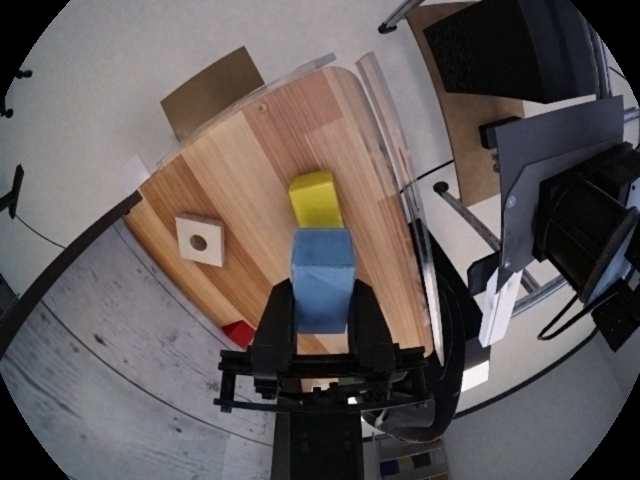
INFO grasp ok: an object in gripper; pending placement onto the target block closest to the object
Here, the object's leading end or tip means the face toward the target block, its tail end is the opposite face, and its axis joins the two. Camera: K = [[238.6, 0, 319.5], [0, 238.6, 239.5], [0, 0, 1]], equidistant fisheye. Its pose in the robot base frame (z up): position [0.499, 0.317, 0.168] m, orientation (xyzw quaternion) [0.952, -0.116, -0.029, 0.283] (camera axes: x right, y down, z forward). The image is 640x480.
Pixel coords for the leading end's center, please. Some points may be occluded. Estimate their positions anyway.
(321, 267)

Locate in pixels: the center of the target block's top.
(321, 227)

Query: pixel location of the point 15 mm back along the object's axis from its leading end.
(322, 286)

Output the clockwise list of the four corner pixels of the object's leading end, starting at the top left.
(294, 226), (350, 227), (341, 297), (299, 298)

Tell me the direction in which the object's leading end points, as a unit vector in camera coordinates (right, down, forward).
[-0.01, -0.62, 0.78]

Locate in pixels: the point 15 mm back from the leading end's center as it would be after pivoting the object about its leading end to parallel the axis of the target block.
(322, 284)

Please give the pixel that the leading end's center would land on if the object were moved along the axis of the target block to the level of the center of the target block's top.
(321, 242)

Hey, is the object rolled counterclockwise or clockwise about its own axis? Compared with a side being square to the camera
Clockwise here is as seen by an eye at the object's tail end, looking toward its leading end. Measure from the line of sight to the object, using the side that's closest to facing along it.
clockwise

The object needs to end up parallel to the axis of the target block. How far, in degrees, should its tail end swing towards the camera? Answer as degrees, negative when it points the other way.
5

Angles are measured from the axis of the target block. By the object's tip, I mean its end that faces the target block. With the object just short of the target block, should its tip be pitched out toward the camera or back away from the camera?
Back away from the camera

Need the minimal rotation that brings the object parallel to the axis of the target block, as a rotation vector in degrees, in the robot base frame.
[-5, 1, 0]

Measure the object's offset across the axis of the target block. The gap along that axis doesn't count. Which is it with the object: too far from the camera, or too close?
Too far from the camera, 12.5 mm.

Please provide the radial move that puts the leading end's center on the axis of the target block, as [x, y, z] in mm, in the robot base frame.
[3.1, 12.1, 0.0]

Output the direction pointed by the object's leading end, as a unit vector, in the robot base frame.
[0.02, 0.09, -1.00]

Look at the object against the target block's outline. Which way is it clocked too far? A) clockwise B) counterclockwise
A

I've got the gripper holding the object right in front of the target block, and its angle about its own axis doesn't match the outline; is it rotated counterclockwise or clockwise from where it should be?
It's rotated 14° clockwise from where it should be.

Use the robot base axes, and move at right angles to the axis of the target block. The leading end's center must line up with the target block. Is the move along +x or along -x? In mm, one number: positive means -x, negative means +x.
-3.1
